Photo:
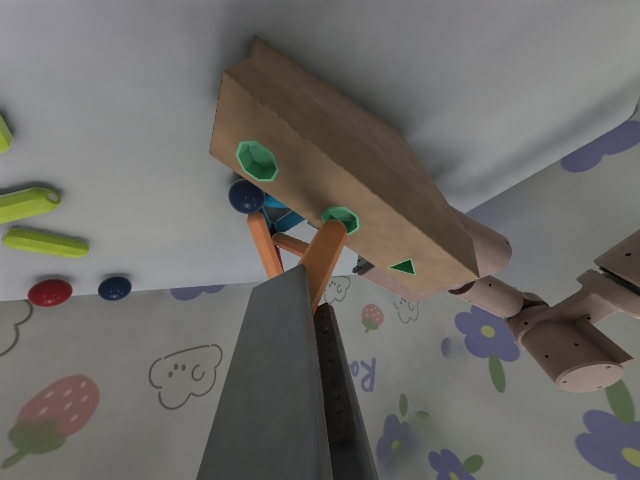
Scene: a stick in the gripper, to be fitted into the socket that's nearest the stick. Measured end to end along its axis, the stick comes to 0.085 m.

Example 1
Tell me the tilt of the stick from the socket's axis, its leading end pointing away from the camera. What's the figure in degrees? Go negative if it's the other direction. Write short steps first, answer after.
Leading end at [336, 226]
30 mm back along its center line: [319, 258]
If it were straight, that would be at [324, 264]
The difference has a component of 3.3 px toward the camera
At about 0.94 px/mm, that's 3.3 / 0.94 = 3.5 mm
Its rear end leans asin(3.5 / 30) = 7° that way, so its leading end points away from the camera
Final answer: 7
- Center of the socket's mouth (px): [340, 221]
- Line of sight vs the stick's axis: 42°
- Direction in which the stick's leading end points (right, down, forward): [0.36, -0.64, 0.68]
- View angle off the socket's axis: 47°
